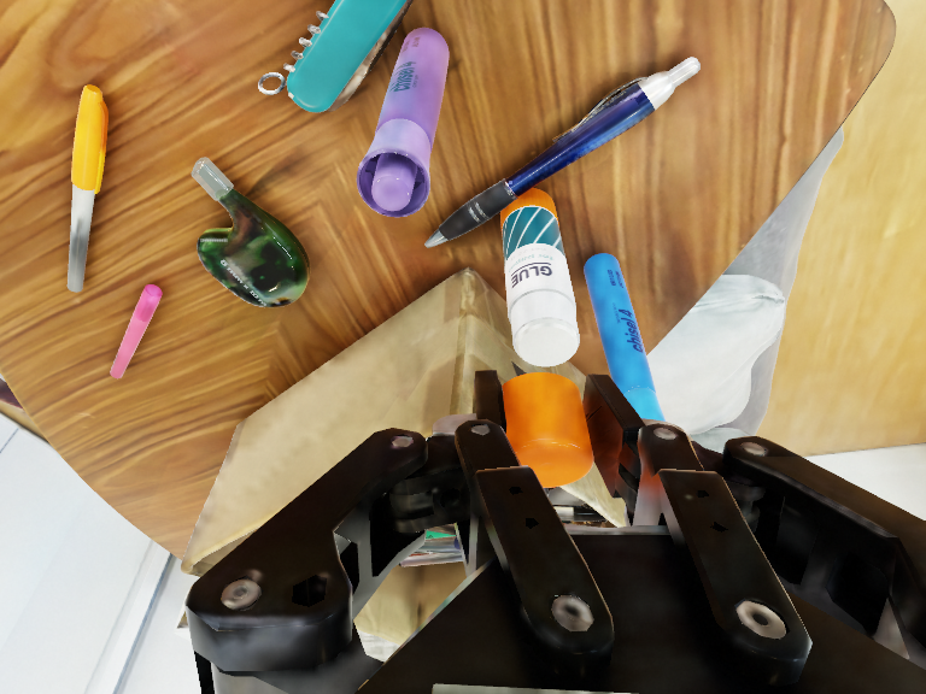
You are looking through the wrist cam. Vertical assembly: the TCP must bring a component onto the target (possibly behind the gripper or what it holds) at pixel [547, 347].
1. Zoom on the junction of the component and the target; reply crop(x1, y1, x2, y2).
crop(370, 240, 630, 500)
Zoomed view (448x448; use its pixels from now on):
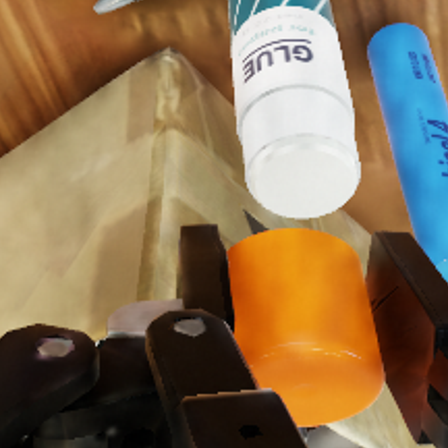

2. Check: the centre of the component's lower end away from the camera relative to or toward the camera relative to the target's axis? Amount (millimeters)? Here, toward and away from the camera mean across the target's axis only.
toward, 5.2 mm

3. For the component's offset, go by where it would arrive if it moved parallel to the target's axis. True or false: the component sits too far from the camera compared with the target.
False

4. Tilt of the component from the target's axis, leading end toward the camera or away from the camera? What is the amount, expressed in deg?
toward, 3.0°

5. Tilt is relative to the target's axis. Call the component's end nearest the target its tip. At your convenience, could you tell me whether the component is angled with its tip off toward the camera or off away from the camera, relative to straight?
Toward
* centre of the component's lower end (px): [287, 273]
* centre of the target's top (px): [305, 185]
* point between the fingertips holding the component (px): [287, 275]
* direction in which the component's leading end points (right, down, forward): [0.01, -0.73, 0.68]
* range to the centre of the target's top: 19.5 cm
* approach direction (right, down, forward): [0.03, -0.70, 0.72]
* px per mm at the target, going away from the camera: 3.3
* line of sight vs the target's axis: 44.6°
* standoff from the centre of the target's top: 28.2 mm
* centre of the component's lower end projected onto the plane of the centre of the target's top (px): [277, 171]
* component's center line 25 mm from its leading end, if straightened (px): [298, 386]
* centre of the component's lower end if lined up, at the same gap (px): [318, 287]
